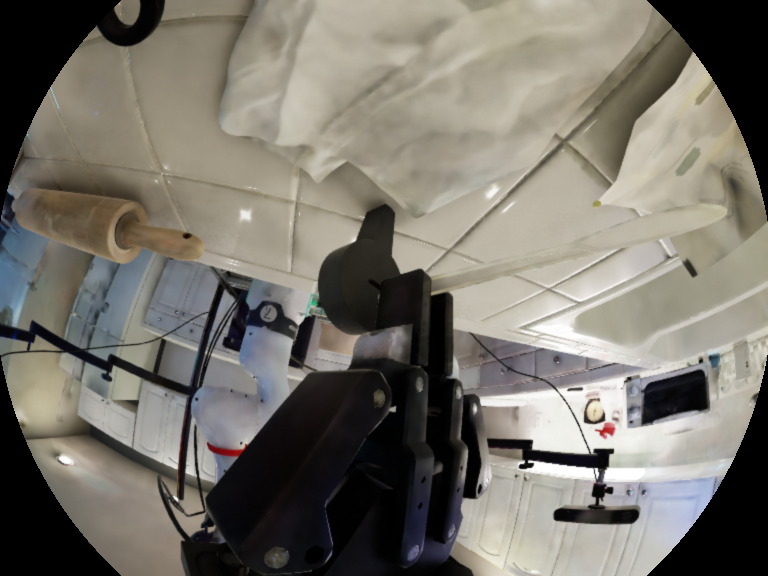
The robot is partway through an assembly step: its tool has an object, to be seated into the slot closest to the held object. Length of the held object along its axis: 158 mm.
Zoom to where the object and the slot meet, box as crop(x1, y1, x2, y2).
crop(340, 250, 460, 370)
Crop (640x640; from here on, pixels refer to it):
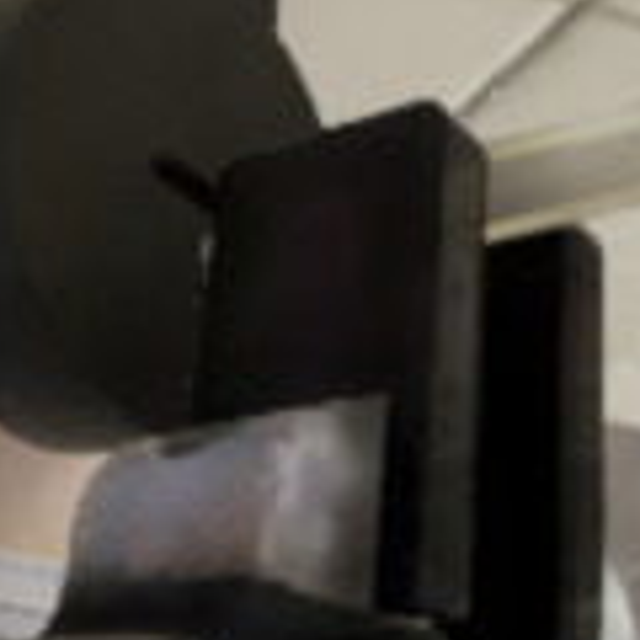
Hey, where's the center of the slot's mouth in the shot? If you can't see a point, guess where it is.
[193, 187]
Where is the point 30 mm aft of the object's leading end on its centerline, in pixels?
[497, 192]
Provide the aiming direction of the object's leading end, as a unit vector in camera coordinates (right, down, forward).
[-0.76, 0.20, 0.62]
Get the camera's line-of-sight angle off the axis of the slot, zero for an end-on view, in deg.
50°
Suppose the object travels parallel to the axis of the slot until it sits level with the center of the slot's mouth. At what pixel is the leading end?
[191, 264]
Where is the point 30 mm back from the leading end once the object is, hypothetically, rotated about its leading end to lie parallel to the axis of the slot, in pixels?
[499, 202]
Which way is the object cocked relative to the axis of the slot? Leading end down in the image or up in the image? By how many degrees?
down, 1°
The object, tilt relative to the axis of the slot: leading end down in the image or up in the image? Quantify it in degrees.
down, 1°
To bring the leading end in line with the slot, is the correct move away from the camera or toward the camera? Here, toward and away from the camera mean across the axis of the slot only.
away
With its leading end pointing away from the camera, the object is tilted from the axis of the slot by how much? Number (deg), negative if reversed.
0
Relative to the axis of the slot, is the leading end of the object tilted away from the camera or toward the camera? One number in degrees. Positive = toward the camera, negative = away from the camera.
0
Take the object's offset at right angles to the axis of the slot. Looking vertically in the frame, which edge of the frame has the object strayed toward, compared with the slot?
The bottom edge
